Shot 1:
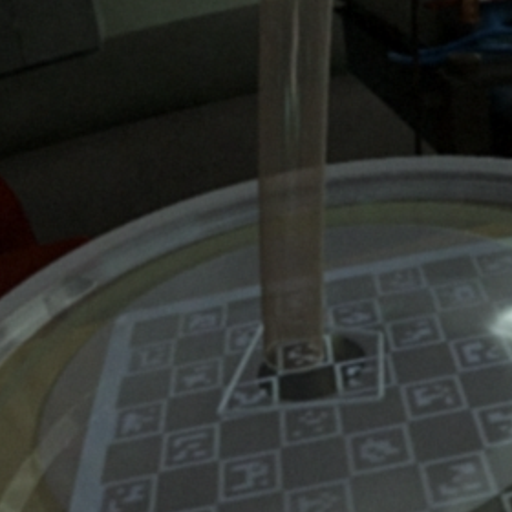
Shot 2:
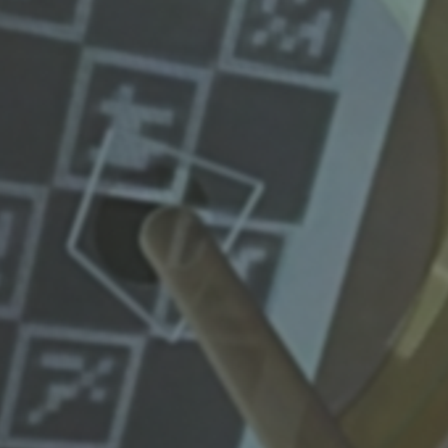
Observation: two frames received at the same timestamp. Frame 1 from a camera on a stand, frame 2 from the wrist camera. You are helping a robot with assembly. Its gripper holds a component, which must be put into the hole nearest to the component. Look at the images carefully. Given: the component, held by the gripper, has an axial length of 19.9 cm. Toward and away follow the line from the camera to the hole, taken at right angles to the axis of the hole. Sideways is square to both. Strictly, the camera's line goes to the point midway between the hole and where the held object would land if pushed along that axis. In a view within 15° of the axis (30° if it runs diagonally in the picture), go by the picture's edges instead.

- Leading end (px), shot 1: (293, 356)
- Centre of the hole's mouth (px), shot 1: (294, 361)
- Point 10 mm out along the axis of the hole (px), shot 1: (274, 272)
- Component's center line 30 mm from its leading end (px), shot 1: (294, 50)
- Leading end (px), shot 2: (173, 237)
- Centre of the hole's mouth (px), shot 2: (170, 235)
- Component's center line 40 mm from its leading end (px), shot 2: (296, 430)
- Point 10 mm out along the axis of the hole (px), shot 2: (216, 282)
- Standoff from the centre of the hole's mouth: 0.7 mm
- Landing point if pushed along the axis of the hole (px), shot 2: (170, 233)
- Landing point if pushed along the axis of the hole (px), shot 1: (294, 362)

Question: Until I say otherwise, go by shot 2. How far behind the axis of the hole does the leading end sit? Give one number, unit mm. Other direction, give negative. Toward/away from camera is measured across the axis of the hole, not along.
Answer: -0.1

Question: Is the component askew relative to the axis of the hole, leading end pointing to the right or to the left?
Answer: Right

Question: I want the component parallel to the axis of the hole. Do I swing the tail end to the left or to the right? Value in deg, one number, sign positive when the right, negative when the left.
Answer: 5.2

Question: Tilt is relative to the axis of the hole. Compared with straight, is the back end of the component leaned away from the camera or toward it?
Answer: Toward the camera

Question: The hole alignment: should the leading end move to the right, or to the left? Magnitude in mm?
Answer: Left, 0.1 mm

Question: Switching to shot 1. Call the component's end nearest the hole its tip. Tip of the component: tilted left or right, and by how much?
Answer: Left by 9.8°

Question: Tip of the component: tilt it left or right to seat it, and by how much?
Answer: Right by 9.8°
